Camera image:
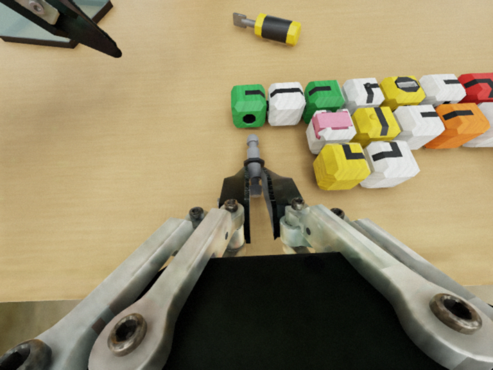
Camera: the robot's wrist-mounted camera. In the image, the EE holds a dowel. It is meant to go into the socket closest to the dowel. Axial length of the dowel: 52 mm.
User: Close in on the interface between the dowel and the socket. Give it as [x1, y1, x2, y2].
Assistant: [200, 90, 300, 190]
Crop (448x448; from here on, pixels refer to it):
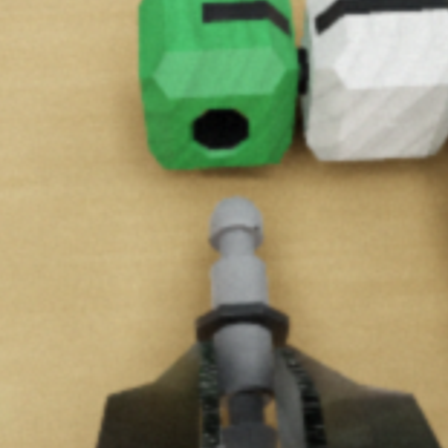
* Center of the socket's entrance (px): [220, 132]
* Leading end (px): [234, 208]
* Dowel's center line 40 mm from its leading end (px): [246, 406]
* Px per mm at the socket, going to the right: 5.3
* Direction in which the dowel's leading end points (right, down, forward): [-0.03, -0.93, 0.38]
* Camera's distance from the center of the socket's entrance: 15.7 cm
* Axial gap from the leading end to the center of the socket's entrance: 16.0 mm
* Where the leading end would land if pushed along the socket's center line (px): [230, 140]
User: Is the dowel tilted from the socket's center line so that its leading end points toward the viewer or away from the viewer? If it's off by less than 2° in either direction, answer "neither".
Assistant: neither
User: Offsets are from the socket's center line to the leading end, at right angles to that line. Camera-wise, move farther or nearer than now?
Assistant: Nearer
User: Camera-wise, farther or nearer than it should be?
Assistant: Farther
